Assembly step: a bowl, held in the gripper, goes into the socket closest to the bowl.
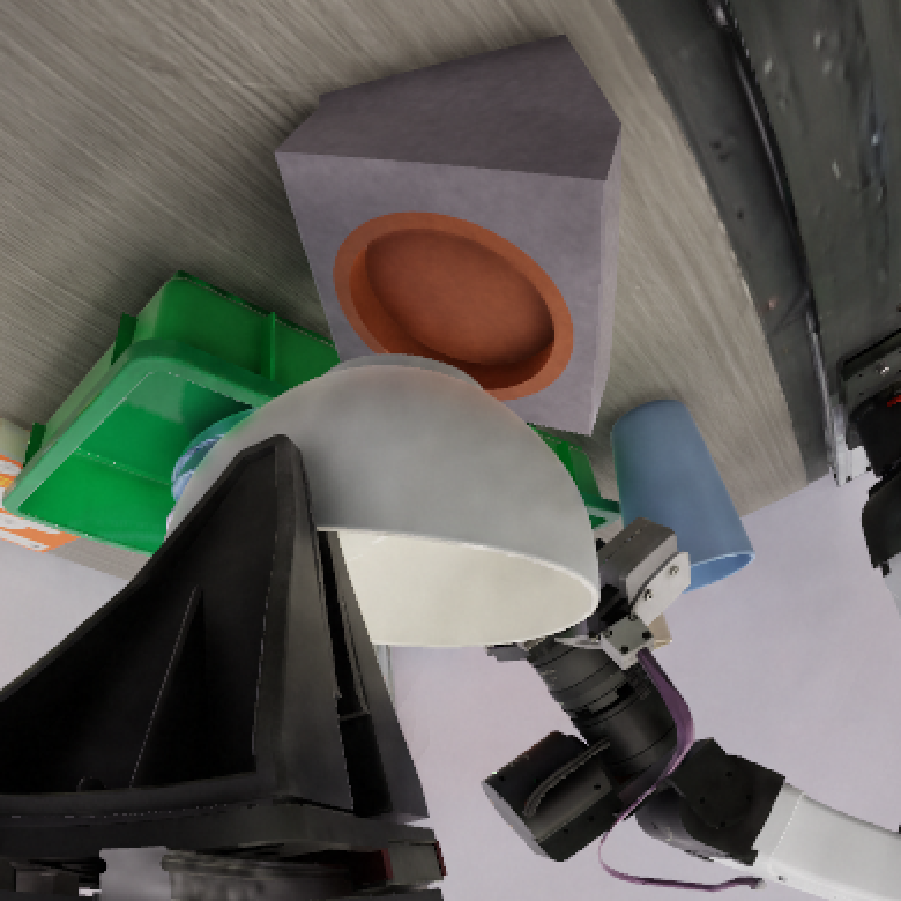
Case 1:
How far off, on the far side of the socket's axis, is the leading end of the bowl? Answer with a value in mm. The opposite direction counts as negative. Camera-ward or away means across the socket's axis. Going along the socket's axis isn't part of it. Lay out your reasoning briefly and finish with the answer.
Leading end at (401, 402), socket at (447, 316)
Gap along the axis ≈ 40.5 mm
Pushed straight in, it lands at (447, 316)
Its miss has a component of 0.1 px away from the camera
Scale that way ≈ 1.8 px/mm
Offset = 0.1 / 1.8 = 0.1 mm
So: 0.1

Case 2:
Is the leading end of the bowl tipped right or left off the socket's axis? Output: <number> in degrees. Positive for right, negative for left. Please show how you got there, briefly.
Leading end at (401, 402)
50 mm back along its center line: (382, 549)
If it were straight, that would be at (328, 531)
The difference has a component of 55.3 px right
At about 3.51 px/mm, that's 55.3 / 3.51 = 15.8 mm
Its rear end leans asin(15.8 / 50) = 18° that way, so its leading end points left
So: -18

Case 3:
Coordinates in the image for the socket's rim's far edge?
(418, 372)

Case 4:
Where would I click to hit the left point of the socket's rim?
(351, 267)

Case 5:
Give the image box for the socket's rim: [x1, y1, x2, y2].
[349, 229, 554, 389]

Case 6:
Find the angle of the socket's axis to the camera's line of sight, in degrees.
50

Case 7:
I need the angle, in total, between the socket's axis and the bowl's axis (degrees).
18
